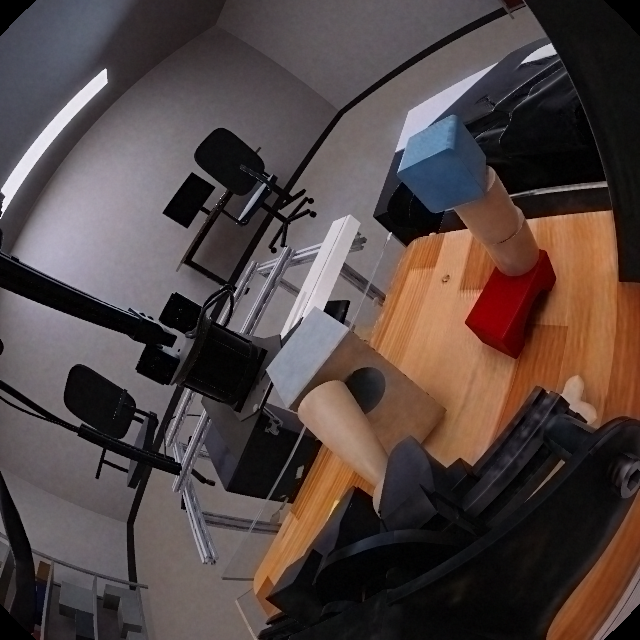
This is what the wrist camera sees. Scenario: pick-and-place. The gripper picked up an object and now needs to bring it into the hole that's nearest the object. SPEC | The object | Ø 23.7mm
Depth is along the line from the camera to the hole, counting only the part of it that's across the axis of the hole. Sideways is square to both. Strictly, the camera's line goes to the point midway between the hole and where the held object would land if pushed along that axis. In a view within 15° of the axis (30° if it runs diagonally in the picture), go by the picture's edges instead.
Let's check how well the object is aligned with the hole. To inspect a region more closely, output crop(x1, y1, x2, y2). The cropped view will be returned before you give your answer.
crop(200, 330, 440, 570)
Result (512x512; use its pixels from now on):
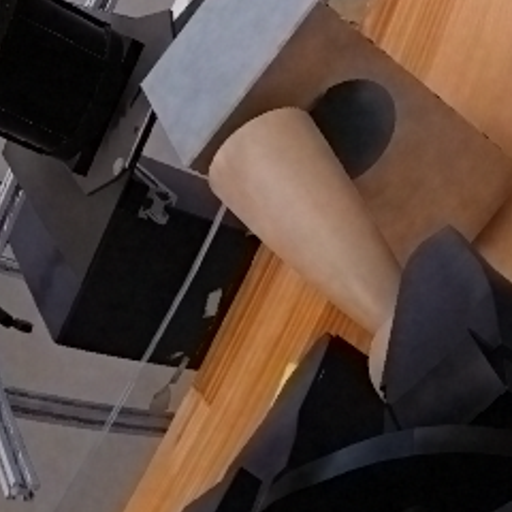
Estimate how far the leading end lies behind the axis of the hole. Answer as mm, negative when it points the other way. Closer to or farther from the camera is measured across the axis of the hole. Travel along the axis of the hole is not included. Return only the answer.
-19.1
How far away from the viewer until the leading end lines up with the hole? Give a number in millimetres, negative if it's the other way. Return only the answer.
+19.1
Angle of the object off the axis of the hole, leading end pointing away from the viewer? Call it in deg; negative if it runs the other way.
-17
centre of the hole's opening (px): [344, 135]
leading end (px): [262, 155]
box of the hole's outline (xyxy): [287, 79, 395, 187]
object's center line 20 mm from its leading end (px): [322, 228]
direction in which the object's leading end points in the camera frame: [-0.51, -0.49, 0.70]
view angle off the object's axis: 58 degrees
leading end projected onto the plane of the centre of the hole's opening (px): [245, 133]
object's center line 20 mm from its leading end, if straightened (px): [309, 215]
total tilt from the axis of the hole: 17 degrees
